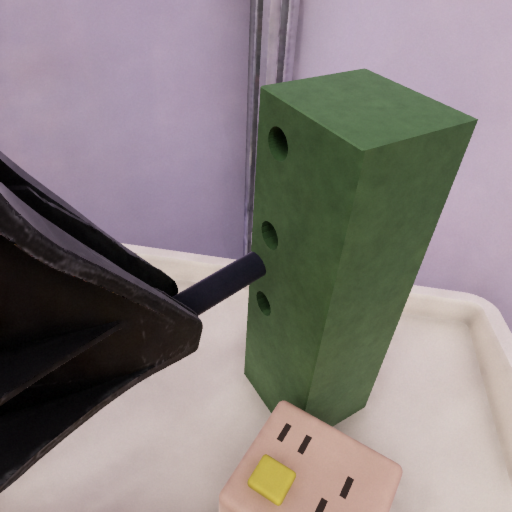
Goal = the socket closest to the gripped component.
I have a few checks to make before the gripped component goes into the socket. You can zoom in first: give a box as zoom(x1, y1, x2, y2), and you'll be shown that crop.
zoom(130, 150, 320, 340)
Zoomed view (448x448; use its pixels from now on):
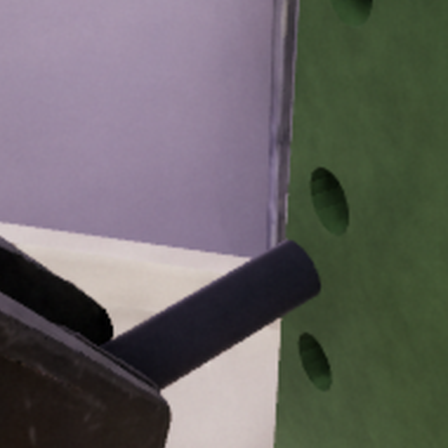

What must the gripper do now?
Swing the gripped component's rear end 9° up in the image, pivoting on its leading end. Move the gripped component 8.3 mm up in the image and 3.9 mm farther from the camera. Then slide it straight in.

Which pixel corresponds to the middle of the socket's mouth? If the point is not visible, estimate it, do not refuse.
(329, 201)

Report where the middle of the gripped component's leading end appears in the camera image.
(300, 267)

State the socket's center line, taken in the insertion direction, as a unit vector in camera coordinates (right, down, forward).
[0.85, -0.31, 0.43]

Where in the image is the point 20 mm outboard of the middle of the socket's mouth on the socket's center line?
(219, 239)

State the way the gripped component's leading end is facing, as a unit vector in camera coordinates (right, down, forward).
[0.79, -0.46, 0.41]

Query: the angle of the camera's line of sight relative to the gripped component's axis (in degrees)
66°

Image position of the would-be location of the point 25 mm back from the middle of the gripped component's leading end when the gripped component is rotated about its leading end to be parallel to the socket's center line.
(151, 322)

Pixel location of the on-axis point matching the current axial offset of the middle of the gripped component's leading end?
(272, 221)

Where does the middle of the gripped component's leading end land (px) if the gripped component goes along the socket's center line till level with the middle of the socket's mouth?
(357, 246)
